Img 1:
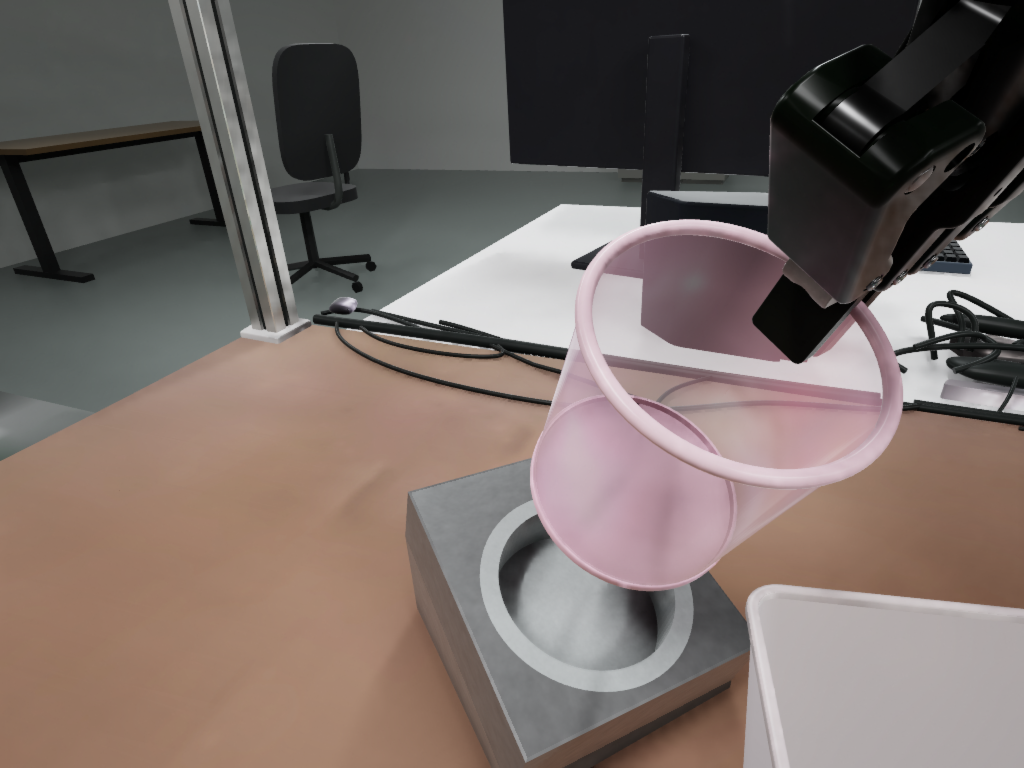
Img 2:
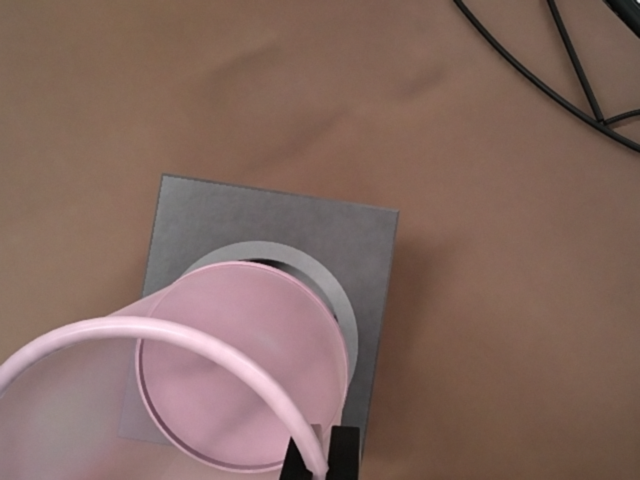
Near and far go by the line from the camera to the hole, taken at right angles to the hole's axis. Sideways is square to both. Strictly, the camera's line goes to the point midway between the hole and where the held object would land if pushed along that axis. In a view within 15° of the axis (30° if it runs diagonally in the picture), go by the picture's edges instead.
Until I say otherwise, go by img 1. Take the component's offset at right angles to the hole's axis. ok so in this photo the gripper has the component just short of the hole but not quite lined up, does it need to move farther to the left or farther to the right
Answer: farther to the left
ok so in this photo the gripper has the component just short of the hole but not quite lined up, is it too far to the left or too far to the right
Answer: too far to the right
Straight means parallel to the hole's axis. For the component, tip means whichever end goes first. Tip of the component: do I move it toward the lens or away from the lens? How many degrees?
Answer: Toward the lens, 12°
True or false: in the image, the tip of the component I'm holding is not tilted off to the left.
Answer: False
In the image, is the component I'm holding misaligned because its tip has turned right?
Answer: No
